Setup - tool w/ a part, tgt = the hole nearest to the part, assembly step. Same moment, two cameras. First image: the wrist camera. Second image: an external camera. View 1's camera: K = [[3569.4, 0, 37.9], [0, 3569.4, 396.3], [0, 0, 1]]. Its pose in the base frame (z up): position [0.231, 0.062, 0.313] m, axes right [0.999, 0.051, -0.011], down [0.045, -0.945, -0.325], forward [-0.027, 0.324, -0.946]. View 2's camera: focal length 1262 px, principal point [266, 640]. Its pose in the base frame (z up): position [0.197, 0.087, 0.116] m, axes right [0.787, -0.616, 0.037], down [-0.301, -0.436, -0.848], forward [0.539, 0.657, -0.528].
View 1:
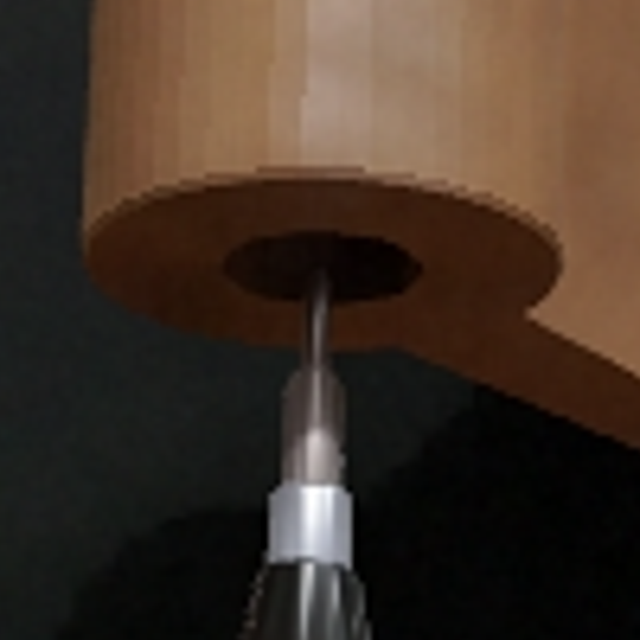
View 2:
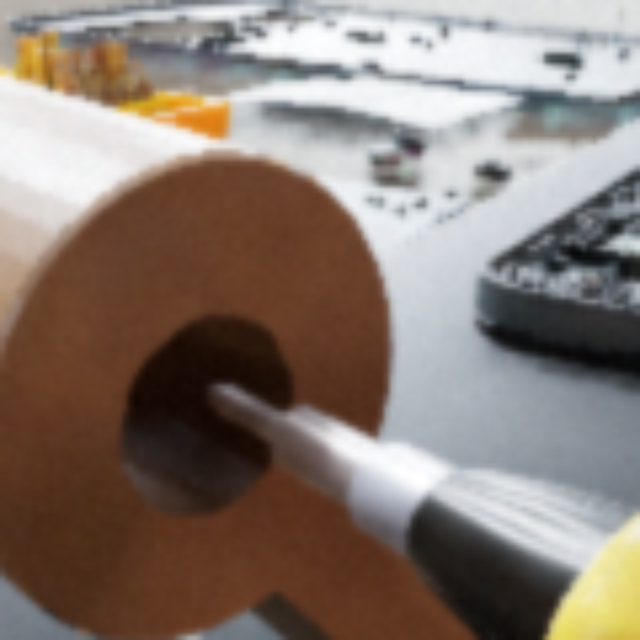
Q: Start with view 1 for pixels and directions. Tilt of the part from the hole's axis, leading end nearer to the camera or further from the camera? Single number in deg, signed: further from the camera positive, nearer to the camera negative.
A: -1
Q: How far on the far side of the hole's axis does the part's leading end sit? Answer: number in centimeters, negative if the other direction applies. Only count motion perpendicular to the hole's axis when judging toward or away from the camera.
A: -0.22
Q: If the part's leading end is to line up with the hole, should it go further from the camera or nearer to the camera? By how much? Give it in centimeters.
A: 0.22 cm further
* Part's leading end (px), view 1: [319, 259]
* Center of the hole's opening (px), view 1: [321, 269]
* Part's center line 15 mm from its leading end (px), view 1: [311, 471]
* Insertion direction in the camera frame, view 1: [0.05, -0.94, 0.32]
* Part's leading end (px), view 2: [208, 389]
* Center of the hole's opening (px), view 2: [209, 419]
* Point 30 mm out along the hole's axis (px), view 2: [564, 613]
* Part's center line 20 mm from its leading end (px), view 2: [423, 509]
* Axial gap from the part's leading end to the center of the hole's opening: 0.02 cm
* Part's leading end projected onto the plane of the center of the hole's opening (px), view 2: [206, 388]
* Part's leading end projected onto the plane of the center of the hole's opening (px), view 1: [319, 257]
